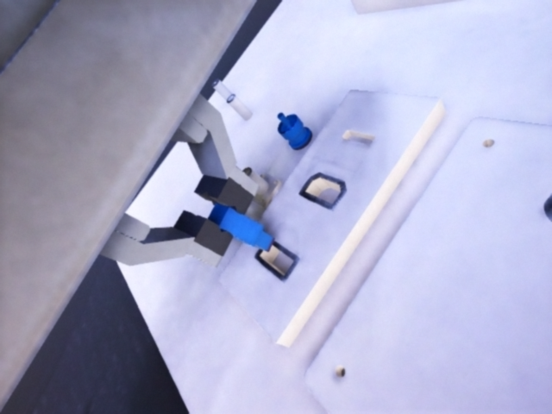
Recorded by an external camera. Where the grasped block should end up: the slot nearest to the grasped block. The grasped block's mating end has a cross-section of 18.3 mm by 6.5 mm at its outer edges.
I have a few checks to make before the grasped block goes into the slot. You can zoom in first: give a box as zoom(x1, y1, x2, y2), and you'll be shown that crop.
zoom(210, 190, 320, 300)
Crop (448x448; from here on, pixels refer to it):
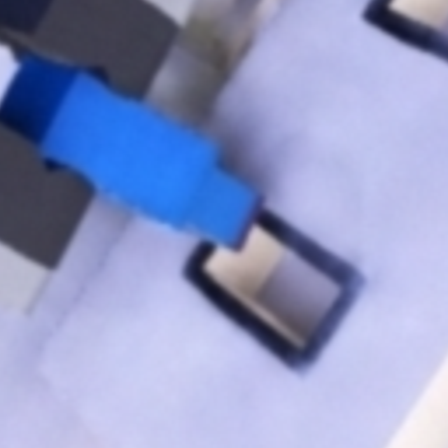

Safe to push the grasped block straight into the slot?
No. Turn the grasped block 11 deg clockwise, as seen from its rear end. Move the grasped block 2 mm toward the bottom of the picture and 11 mm to the near side. Then guide it straight in.

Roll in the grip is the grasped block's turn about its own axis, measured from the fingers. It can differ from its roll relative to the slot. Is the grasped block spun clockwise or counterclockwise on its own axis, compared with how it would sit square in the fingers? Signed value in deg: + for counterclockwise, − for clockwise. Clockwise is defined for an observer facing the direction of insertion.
0

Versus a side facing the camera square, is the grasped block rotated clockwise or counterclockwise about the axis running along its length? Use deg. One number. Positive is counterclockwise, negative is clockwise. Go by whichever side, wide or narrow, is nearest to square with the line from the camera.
8

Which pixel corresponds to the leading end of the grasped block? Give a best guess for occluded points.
(198, 206)

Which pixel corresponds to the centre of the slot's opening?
(267, 277)

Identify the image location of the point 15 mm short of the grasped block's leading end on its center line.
(108, 150)

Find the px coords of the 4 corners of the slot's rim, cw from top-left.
(237, 210), (343, 288), (300, 351), (197, 266)

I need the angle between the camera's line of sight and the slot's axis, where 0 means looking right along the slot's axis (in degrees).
44

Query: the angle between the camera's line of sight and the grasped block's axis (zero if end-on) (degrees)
47

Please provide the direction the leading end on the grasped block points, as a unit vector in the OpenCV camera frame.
[0.59, 0.46, 0.67]

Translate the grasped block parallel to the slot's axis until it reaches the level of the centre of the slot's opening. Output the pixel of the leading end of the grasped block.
(219, 220)

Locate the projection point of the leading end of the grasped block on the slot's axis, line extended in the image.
(245, 263)
